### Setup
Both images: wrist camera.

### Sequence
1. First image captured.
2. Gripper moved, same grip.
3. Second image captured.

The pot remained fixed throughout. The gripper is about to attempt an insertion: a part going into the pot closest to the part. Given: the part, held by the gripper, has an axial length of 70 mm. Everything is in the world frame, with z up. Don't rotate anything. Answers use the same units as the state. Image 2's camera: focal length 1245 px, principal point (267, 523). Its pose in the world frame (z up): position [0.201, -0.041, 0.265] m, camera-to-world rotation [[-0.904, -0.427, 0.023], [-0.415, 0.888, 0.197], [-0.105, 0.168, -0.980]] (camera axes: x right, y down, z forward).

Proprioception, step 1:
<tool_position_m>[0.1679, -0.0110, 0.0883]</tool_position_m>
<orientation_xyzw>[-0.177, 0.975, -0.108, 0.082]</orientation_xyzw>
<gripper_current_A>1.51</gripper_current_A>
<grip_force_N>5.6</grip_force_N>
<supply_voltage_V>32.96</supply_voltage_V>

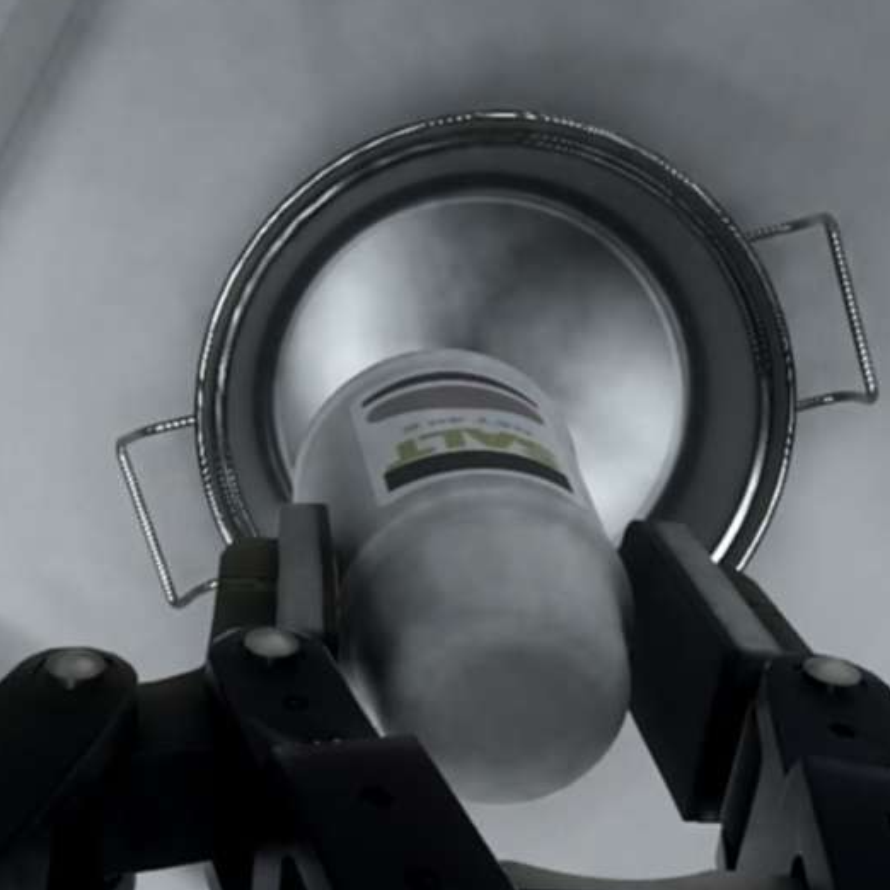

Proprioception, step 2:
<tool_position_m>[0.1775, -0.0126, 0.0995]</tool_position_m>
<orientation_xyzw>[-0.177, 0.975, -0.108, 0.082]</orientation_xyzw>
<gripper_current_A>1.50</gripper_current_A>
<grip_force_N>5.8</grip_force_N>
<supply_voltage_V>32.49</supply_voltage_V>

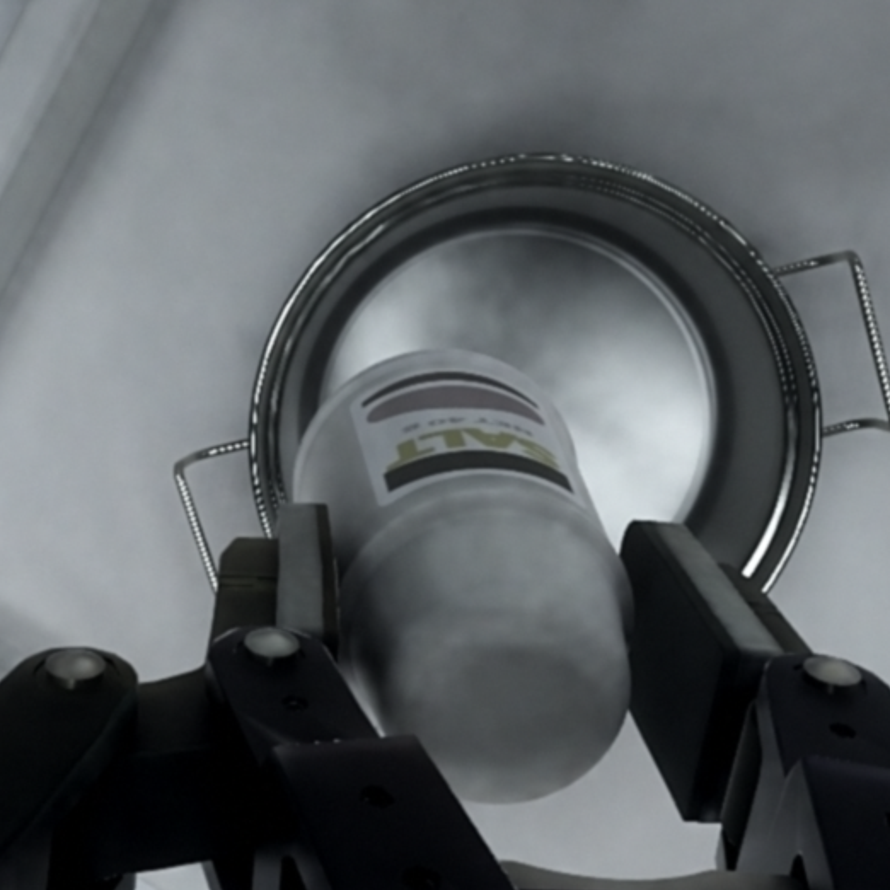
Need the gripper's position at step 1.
[0.1679, -0.0110, 0.0883]
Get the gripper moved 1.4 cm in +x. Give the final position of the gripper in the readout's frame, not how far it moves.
[0.1915, -0.0126, 0.0995]
